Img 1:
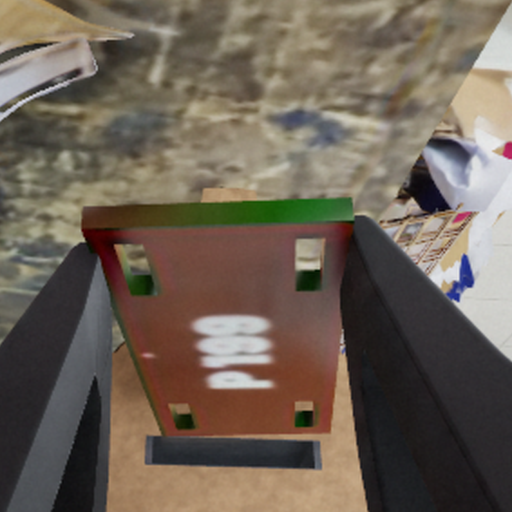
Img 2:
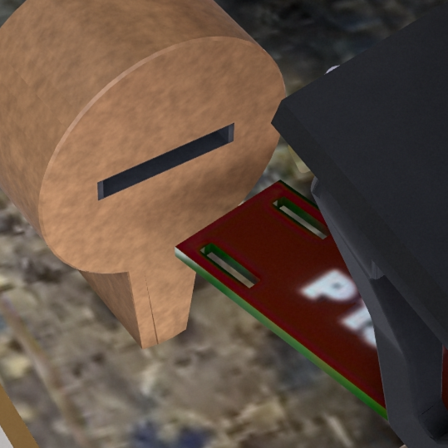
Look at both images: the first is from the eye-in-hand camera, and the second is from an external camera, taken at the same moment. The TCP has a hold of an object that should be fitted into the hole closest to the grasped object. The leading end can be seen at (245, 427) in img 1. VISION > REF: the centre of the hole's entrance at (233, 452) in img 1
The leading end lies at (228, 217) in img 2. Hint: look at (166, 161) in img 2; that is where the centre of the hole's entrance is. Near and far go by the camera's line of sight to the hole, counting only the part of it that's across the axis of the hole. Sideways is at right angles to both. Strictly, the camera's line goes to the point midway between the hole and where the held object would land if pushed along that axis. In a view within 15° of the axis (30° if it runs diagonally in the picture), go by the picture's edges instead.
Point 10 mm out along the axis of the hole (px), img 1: (239, 435)
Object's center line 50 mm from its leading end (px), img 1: (230, 318)
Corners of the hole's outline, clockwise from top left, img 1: (153, 436), (313, 441), (314, 468), (151, 463)
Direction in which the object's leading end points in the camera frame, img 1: [0.07, 0.61, 0.79]
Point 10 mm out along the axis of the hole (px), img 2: (192, 190)
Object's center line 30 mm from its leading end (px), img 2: (335, 296)
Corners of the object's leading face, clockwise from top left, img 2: (174, 246), (280, 179), (280, 188), (175, 255)
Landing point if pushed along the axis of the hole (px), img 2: (168, 152)
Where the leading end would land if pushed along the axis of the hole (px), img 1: (231, 466)
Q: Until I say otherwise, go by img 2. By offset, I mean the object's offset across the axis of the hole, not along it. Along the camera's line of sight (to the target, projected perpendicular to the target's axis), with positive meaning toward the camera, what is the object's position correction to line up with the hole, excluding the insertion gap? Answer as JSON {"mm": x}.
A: {"mm": -2.0}
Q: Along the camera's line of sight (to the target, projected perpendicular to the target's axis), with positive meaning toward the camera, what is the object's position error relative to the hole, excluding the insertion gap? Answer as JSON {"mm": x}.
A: {"mm": 2.0}
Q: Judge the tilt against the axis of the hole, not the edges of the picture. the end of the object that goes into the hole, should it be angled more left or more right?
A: right
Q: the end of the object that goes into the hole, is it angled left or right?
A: left
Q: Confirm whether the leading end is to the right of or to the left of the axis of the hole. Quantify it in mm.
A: Right, 1.6 mm
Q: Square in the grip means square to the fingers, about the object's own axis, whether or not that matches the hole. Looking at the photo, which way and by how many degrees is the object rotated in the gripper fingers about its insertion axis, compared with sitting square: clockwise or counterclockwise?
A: clockwise, 2°
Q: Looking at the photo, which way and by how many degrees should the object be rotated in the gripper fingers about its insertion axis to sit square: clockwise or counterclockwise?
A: counterclockwise, 2°
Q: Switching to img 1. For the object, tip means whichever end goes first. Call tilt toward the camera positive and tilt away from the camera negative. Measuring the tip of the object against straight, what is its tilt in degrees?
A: -6°
